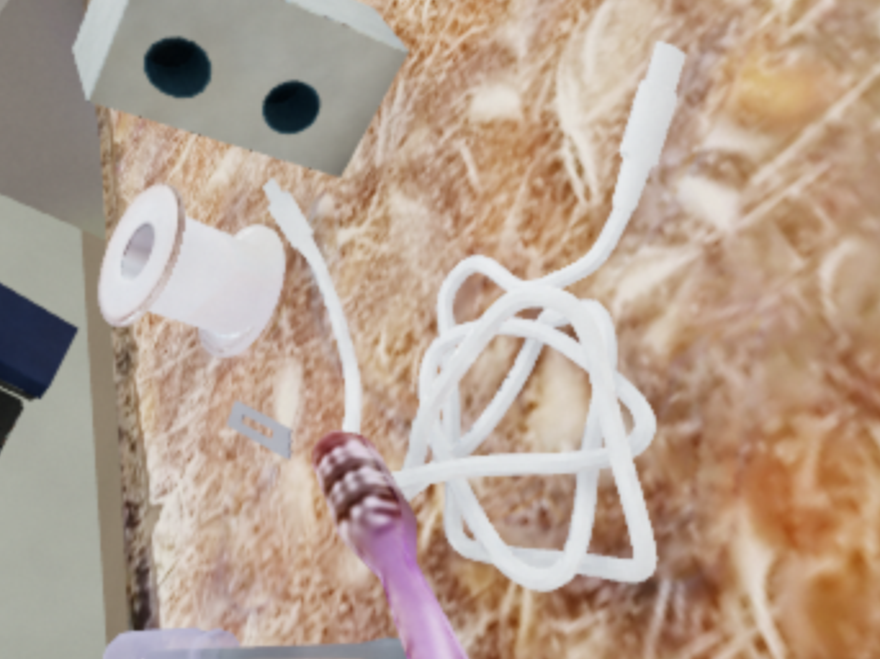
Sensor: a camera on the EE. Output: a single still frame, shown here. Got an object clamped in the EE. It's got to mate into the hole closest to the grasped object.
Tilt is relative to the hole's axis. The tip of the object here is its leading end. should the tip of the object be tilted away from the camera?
no

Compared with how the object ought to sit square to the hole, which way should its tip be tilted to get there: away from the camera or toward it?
Toward it

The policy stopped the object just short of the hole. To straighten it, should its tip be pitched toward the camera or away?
Its tip should be pitched toward the camera.

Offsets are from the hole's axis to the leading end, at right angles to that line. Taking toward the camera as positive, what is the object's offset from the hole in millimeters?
-4 mm

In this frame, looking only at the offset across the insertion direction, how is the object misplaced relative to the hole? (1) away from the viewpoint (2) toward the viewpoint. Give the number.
1

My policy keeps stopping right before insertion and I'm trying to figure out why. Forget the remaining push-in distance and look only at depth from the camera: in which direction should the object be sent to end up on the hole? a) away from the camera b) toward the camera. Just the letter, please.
b
